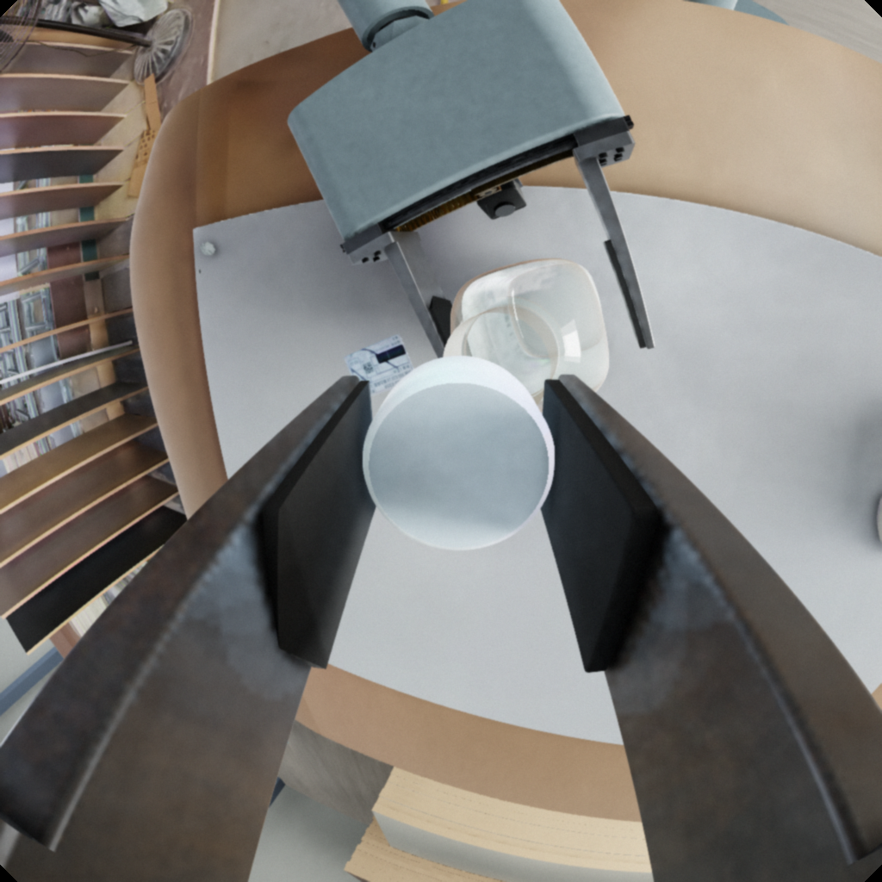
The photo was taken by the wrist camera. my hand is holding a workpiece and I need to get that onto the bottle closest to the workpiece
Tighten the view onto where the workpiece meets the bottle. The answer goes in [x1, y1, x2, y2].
[340, 250, 630, 540]
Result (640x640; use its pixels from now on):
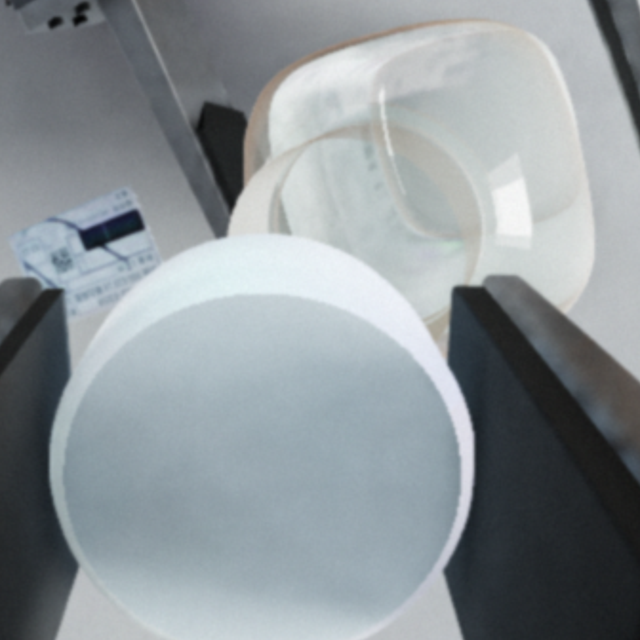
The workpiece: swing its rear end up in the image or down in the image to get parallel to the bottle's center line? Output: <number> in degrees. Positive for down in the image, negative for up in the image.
+4
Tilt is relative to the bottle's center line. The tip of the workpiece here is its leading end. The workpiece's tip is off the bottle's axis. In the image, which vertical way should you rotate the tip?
Up
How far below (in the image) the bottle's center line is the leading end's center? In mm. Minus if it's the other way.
+8.6
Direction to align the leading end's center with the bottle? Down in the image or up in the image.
Up
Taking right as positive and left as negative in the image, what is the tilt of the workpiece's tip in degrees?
-18°
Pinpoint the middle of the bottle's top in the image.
[343, 260]
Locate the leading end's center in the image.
[263, 409]
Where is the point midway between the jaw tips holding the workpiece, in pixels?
[262, 418]
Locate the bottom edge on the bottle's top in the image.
[338, 375]
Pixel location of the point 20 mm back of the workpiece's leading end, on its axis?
[262, 488]
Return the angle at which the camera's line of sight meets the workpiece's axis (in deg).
20 degrees
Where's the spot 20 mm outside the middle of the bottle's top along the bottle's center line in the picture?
[301, 300]
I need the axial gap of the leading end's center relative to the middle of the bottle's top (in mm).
32.1 mm
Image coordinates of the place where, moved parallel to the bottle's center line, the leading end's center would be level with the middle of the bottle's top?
[337, 321]
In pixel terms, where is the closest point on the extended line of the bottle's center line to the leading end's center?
[269, 332]
